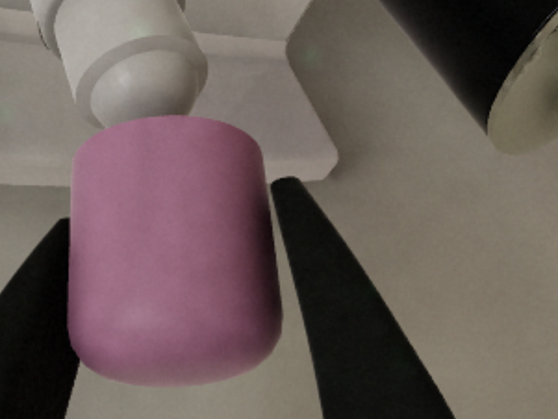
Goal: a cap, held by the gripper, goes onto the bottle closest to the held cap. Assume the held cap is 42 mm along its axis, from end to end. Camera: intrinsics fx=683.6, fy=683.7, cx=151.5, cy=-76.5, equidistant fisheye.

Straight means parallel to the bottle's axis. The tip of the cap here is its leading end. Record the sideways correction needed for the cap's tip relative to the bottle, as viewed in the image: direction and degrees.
Left, 16°

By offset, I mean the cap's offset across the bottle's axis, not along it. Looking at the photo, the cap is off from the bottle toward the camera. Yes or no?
Yes

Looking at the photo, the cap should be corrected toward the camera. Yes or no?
No

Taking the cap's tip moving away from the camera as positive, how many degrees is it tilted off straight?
-2°

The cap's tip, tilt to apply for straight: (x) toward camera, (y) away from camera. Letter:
y

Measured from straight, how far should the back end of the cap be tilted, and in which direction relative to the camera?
2°, toward the camera

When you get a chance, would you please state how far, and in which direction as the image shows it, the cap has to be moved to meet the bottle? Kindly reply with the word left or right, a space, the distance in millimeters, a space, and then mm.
right 1.6 mm
